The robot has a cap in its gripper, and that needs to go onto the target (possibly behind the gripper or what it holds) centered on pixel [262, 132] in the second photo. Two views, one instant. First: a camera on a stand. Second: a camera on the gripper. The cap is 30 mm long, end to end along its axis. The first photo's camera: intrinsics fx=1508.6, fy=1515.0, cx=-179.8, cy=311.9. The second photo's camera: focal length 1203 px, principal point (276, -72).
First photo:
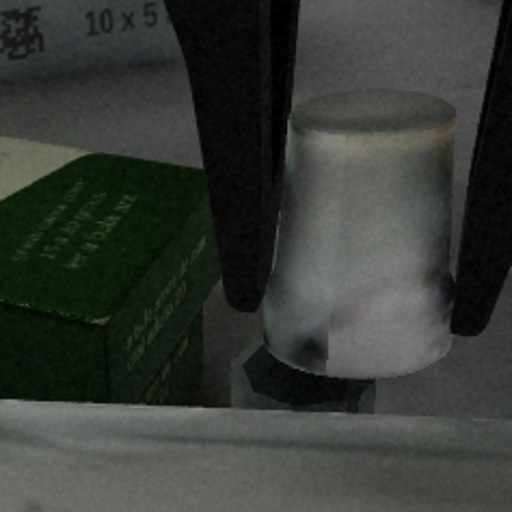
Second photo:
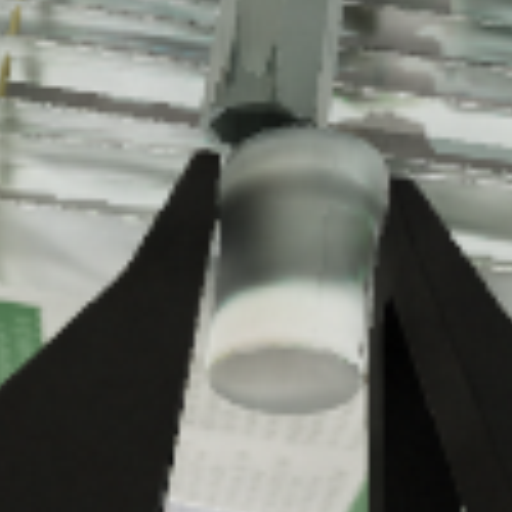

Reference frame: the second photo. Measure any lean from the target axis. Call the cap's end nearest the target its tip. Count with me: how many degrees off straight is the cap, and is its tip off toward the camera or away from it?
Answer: 10 degrees, away from the camera.
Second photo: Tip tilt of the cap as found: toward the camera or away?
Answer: As found, the tip is tilted 10° away from the camera.
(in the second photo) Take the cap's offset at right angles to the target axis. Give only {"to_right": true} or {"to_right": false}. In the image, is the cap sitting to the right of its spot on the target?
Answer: {"to_right": true}
